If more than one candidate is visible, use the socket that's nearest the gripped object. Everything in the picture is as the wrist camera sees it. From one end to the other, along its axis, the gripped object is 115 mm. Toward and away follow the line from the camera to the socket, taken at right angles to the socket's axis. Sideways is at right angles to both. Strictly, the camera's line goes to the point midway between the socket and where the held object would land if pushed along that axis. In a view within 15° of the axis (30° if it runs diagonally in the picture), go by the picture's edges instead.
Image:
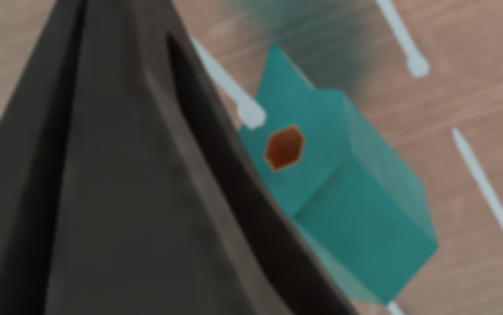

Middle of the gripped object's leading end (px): [257, 119]
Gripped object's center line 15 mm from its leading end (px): [225, 86]
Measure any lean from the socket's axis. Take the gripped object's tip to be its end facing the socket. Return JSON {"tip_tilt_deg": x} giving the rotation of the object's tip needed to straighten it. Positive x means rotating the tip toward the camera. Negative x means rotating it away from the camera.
{"tip_tilt_deg": 16}
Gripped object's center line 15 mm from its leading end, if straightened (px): [213, 75]
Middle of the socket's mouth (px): [284, 147]
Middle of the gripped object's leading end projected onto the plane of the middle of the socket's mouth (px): [293, 155]
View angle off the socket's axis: 46 degrees
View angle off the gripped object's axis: 32 degrees
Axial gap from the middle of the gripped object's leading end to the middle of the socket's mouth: 13 mm
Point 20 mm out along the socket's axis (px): [229, 92]
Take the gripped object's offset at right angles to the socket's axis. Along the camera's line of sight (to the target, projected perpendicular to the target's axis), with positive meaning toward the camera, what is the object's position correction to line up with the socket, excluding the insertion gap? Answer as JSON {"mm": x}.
{"mm": -3}
